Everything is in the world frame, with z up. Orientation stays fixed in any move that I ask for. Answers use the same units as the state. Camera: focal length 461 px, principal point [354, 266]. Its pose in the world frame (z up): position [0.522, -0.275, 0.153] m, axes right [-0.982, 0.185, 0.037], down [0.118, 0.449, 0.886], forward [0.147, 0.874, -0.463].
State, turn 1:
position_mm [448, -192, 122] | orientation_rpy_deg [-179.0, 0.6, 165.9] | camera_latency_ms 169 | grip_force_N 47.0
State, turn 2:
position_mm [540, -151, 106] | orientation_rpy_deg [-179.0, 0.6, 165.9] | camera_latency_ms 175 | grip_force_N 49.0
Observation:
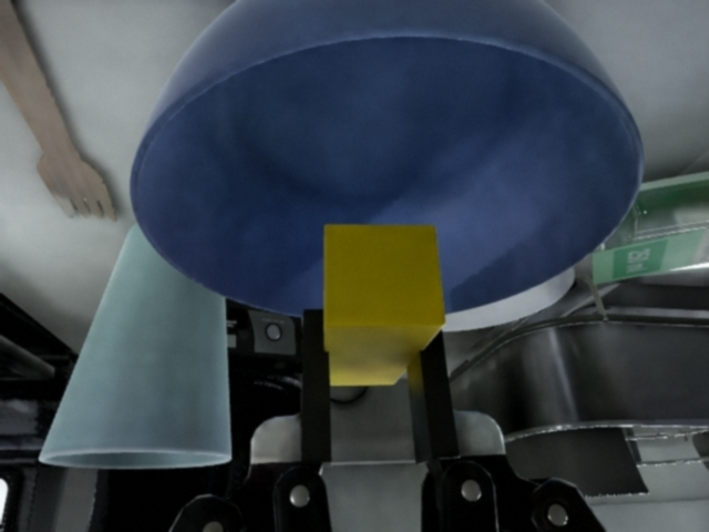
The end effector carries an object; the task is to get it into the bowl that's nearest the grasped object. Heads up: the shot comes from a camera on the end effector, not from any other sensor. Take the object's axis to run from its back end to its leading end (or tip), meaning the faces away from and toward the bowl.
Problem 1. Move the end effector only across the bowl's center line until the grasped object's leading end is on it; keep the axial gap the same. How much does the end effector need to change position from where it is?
[-4, 17, 0]

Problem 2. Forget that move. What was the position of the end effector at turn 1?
[448, -192, 122]
